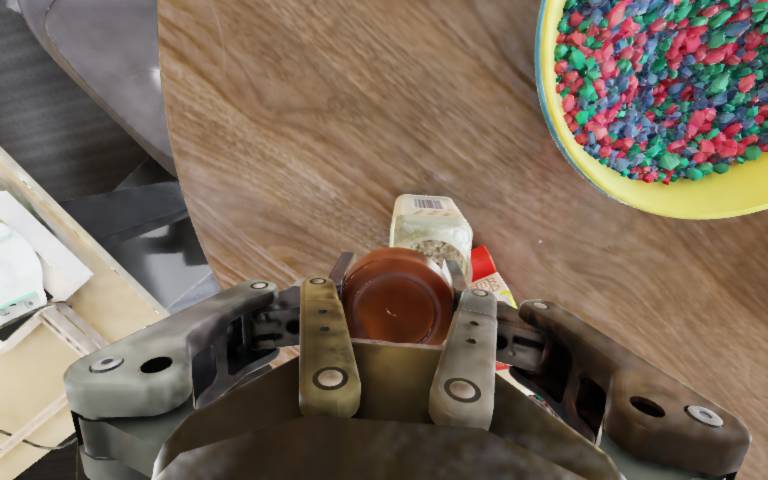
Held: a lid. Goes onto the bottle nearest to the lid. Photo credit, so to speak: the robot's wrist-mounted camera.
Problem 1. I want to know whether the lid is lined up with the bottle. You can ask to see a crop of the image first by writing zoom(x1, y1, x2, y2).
zoom(240, 180, 490, 430)
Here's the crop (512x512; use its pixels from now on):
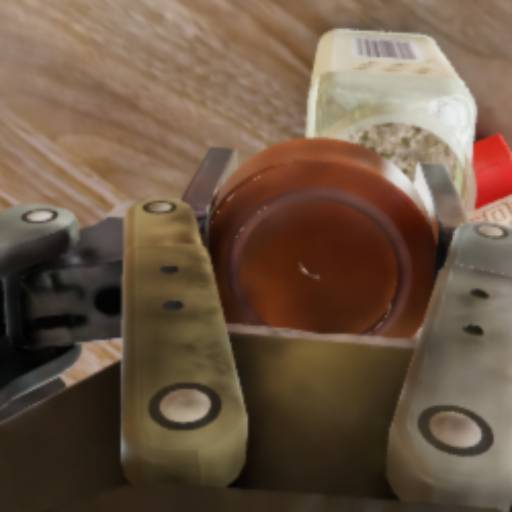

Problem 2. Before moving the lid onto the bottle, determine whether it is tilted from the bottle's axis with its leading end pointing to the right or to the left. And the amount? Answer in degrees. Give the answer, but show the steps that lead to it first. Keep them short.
Leading end at (319, 243)
10 mm back along its center line: (318, 268)
If it were straight, that would be at (318, 267)
The difference has a component of 0.7 px to the right
At about 5.35 px/mm, that's 0.7 / 5.35 = 0.1 mm
Its rear end leans asin(0.1 / 10) = 1° that way, so its leading end points to the left
Answer: Left, 1°
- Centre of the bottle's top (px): (392, 194)
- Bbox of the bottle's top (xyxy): [308, 114, 476, 269]
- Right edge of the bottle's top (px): (477, 190)
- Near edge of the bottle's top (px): (389, 113)
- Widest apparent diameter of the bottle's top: 168 px
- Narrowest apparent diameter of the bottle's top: 154 px
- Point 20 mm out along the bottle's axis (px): (398, 231)
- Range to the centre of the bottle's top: 16.7 cm
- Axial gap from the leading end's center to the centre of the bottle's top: 24.3 mm
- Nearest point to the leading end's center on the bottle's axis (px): (399, 240)
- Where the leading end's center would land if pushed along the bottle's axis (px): (323, 197)
